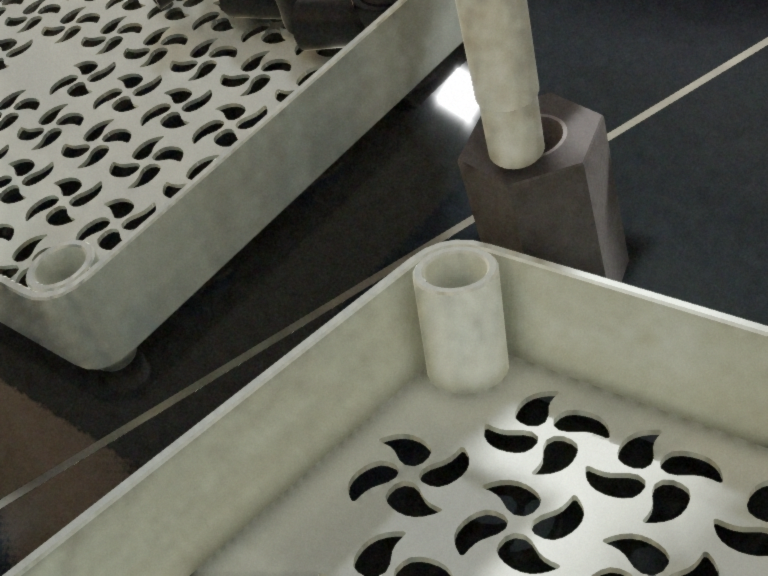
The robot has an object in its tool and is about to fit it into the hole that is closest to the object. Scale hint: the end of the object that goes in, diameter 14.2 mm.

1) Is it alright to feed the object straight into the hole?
No. Tilt the object's top 3° left and 2° away from the camera, pivoting on its lower end. Shift the object 4 mm right and 6 mm away from the camera. Then guide it straight in.

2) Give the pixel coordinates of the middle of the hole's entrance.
(529, 136)

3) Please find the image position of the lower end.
(517, 153)

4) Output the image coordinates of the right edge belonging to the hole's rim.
(562, 128)

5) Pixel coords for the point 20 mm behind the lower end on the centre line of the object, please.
(505, 82)

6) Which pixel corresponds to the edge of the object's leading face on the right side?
(544, 147)

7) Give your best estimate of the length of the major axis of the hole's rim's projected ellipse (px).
68

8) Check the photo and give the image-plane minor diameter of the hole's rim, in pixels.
39

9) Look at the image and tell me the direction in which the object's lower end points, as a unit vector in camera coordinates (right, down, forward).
[0.21, 0.69, 0.69]

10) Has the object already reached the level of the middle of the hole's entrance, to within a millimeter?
Yes

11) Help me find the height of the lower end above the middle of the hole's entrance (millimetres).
1

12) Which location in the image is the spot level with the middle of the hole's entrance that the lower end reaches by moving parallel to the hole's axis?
(517, 155)

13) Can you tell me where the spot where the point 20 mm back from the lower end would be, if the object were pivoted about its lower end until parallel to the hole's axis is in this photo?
(499, 81)

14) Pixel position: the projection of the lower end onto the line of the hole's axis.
(529, 134)
